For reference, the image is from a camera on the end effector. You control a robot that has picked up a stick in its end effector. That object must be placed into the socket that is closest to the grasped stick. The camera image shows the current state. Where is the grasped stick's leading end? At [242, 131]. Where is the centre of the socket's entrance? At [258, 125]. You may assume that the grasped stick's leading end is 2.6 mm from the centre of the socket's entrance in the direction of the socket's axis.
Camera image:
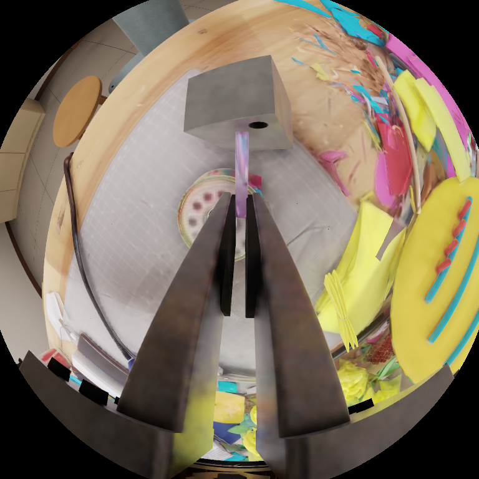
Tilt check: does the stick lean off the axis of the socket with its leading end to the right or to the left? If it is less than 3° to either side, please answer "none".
none
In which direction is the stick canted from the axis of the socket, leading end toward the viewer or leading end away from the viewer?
Toward
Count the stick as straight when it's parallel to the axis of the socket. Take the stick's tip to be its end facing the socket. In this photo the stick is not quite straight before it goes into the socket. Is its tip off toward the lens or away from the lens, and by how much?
Toward the lens, 14°
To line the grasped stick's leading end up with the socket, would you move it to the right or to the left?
Right
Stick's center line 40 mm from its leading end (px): [241, 215]
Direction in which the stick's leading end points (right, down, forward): [0.01, -0.88, -0.47]
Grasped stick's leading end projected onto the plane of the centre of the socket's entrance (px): [242, 126]
